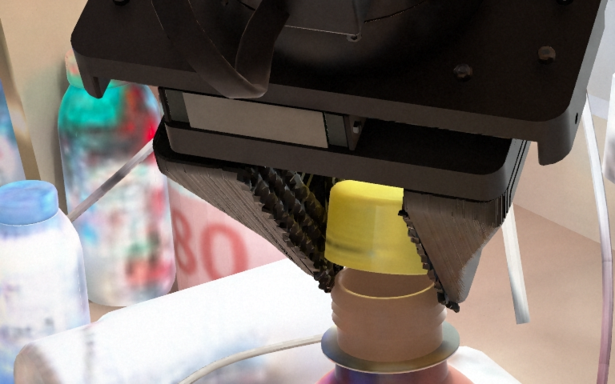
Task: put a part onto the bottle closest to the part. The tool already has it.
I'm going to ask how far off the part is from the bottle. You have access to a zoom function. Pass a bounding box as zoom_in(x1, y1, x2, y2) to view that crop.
zoom_in(320, 150, 520, 350)
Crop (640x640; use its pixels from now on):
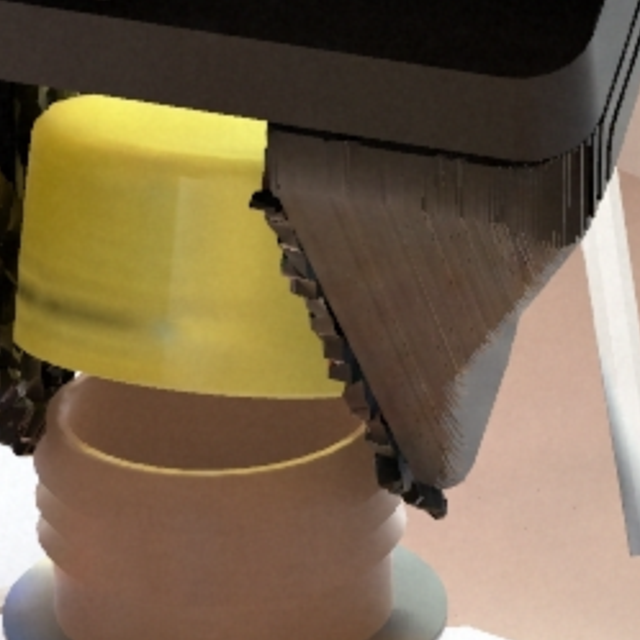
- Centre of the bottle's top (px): (216,409)
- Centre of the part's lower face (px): (220,353)
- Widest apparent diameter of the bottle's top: 338 px
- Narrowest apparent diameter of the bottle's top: 135 px
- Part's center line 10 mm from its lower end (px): (232,217)
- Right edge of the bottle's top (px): (390,402)
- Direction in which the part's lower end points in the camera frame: [-0.07, 0.98, 0.17]
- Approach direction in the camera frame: [0.05, 0.93, 0.36]
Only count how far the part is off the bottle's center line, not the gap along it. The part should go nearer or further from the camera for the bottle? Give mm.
Further, 3.4 mm.
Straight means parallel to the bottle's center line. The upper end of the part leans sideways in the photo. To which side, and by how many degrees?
Right, 7°
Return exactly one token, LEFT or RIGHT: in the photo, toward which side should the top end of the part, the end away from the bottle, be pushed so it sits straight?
LEFT
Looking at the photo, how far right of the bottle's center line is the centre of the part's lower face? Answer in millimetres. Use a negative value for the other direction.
0.4
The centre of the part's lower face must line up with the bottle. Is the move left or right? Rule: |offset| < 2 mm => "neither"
neither
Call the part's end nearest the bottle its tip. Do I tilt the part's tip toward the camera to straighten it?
No.
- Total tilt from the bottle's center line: 13°
